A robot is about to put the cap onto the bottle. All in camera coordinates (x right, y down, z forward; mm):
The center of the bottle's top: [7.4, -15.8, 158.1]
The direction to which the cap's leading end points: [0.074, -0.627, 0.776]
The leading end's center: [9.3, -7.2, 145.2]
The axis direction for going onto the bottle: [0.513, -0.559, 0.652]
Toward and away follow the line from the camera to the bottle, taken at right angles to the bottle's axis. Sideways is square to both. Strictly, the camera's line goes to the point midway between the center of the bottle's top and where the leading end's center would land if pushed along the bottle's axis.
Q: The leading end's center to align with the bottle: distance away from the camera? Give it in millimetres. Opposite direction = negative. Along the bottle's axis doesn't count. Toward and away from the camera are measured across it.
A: 6.6
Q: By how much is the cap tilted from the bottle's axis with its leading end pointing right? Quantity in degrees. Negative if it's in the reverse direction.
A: -21.4
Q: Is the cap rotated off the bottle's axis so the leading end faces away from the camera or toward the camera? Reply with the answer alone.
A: away
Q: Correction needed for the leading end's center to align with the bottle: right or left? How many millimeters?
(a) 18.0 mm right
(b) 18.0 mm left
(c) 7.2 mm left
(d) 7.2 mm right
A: c
